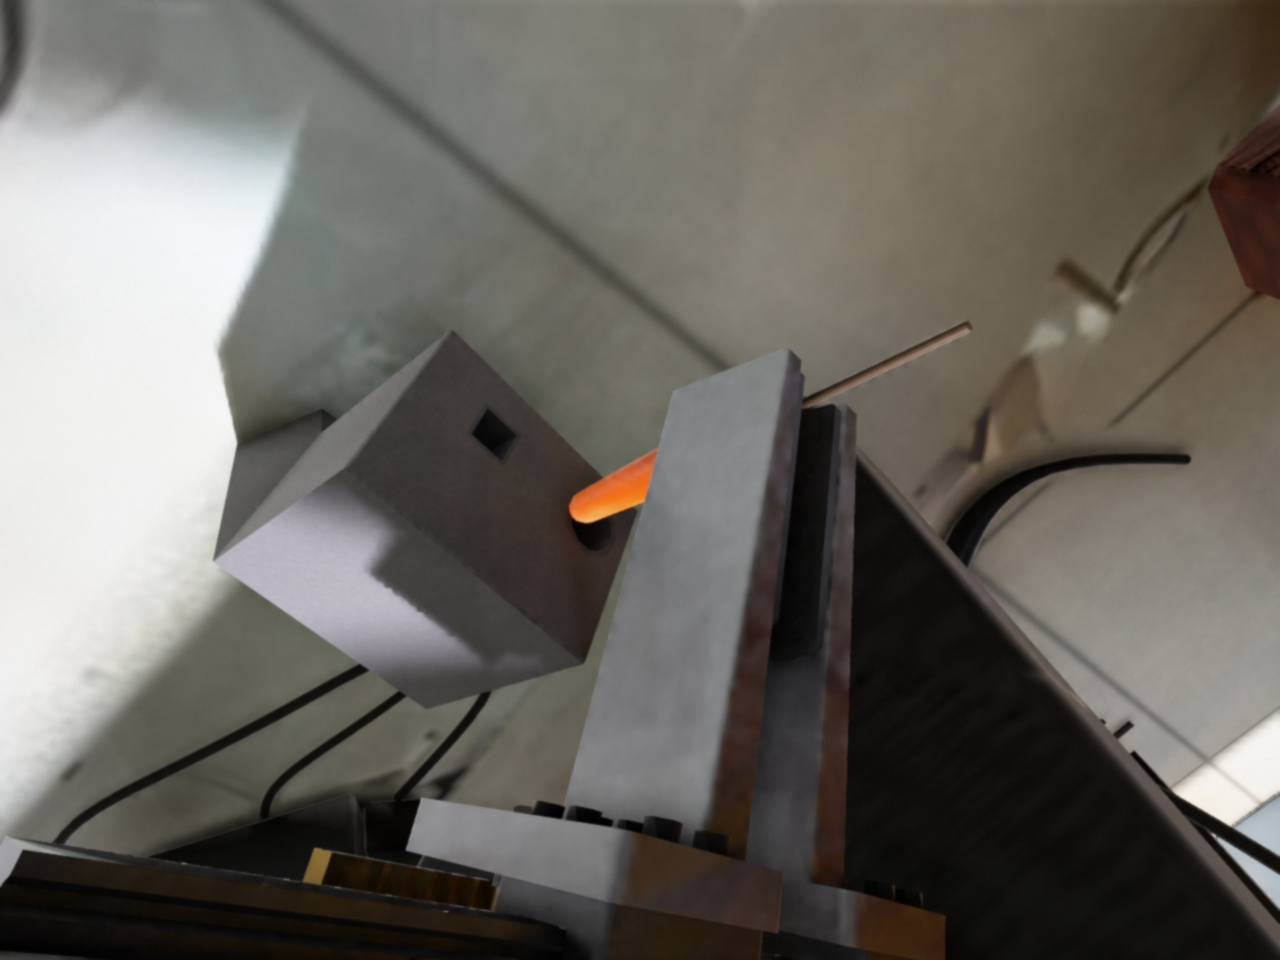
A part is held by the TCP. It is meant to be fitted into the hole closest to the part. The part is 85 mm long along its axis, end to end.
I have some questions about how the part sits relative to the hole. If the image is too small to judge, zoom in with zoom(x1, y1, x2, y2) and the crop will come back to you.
zoom(520, 400, 700, 580)
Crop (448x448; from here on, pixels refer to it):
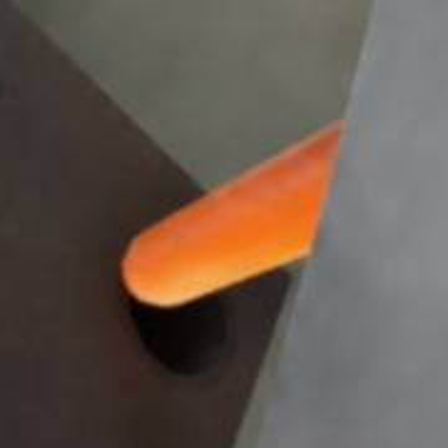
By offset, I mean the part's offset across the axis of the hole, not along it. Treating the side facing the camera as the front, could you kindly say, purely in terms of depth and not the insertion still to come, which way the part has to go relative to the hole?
Toward the back
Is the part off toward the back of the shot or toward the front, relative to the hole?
Toward the front
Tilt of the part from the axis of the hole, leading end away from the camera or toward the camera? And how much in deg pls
0°
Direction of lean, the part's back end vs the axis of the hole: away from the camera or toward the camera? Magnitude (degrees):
0°
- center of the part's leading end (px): (143, 275)
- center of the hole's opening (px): (178, 311)
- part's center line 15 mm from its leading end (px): (269, 216)
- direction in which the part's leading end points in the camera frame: [-0.73, 0.35, 0.59]
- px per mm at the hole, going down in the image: 11.3
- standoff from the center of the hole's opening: 1.8 mm
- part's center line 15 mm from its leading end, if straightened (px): (269, 216)
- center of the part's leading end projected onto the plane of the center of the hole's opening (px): (129, 282)
